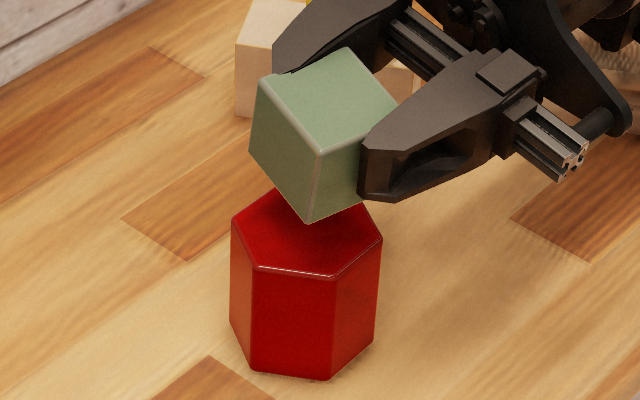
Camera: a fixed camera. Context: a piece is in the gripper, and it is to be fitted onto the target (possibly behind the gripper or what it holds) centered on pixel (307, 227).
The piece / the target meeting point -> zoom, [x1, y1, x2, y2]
[160, 10, 450, 300]
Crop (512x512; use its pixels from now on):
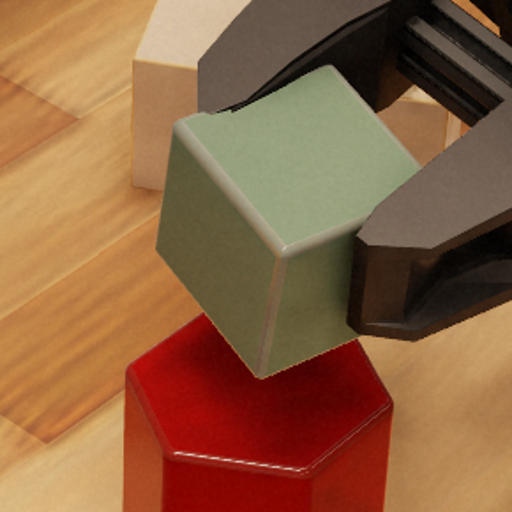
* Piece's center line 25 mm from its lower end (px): (306,171)
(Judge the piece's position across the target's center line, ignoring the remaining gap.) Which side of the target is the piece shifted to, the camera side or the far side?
The far side, 2 mm.
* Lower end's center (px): (282,284)
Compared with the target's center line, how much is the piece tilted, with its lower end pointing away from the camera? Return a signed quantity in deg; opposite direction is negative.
+9
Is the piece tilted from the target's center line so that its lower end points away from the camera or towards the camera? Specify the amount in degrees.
Away, 9°
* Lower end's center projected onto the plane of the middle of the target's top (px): (277,373)
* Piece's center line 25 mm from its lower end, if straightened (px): (289,152)
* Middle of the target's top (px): (260,383)
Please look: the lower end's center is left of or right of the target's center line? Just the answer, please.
Right
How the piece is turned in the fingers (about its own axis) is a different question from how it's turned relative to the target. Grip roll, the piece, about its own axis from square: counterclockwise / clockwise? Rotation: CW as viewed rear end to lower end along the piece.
Clockwise
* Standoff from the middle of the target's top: 18 mm
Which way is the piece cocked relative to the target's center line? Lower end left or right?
Left
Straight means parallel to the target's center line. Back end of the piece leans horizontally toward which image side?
Right
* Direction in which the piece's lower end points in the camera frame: [-0.14, 0.64, 0.75]
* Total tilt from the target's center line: 11°
